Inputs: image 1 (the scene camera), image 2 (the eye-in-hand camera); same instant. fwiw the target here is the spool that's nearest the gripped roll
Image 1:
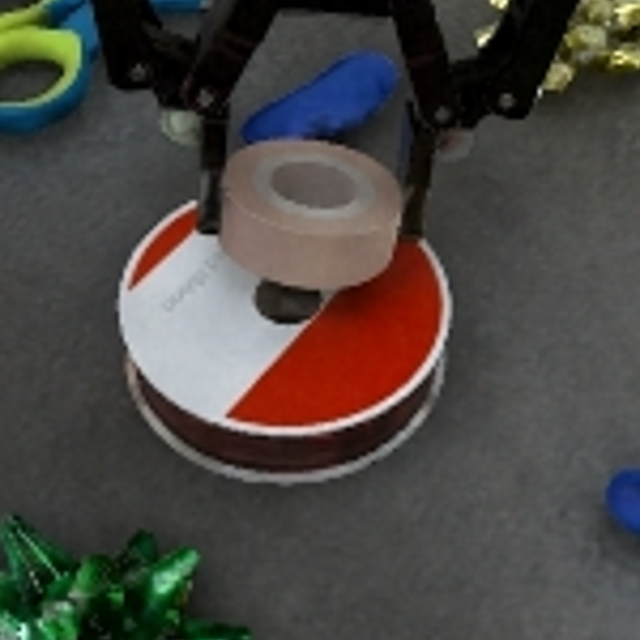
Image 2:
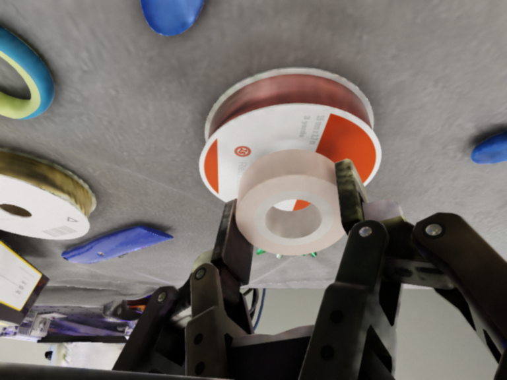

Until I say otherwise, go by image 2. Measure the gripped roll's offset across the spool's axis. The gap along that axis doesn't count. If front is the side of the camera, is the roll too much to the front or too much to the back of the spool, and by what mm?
Too much to the front, 9 mm.
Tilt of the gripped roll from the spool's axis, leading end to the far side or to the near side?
Far side
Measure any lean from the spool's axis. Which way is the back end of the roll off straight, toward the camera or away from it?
Toward the camera, by 17°.
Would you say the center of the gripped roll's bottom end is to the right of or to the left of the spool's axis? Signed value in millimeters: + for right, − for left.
1
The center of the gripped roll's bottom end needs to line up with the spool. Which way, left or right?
Left
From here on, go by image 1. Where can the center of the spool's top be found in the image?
(288, 297)
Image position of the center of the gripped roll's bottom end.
(304, 238)
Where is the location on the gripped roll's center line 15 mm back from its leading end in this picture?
(312, 196)
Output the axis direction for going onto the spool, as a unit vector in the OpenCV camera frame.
[-0.15, 0.69, 0.71]
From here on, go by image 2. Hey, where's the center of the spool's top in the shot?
(288, 173)
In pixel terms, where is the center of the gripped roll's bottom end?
(291, 192)
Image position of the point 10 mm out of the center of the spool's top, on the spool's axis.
(289, 188)
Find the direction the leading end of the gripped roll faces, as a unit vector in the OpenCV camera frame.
[0.04, -0.66, 0.75]
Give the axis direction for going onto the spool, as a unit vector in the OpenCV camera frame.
[0.00, -0.85, 0.53]
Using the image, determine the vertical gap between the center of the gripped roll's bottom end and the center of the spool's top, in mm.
18 mm
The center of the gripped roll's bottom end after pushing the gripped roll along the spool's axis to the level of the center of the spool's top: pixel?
(289, 163)
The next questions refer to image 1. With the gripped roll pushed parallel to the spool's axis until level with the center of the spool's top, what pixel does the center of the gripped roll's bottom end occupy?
(302, 277)
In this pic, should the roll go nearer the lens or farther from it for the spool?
Nearer
